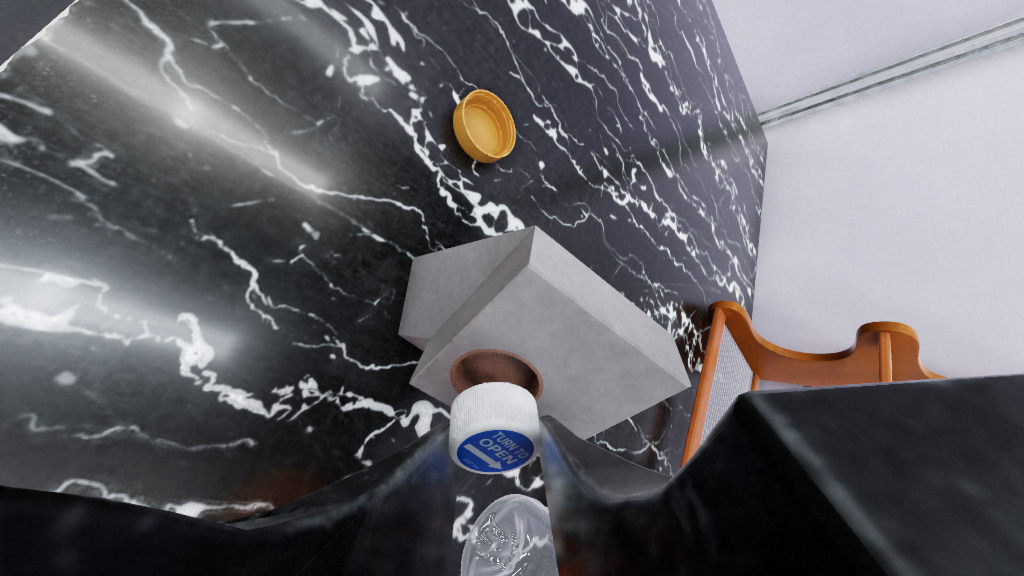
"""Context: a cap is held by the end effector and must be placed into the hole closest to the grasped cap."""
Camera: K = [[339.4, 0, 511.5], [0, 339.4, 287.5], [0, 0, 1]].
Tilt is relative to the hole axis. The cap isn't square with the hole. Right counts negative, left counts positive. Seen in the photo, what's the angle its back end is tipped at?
-12°
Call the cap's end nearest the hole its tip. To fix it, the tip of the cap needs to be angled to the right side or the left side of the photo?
It needs to be angled to the right side.
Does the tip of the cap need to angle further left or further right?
Further right
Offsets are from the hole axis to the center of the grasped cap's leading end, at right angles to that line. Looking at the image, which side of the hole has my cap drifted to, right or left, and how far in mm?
Right, 1.2 mm
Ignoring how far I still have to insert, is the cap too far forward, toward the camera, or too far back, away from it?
It's too far back.
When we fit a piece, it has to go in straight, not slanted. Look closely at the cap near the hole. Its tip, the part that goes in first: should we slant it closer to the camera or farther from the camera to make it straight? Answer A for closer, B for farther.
A
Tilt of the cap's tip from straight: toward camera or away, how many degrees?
Away, 2°
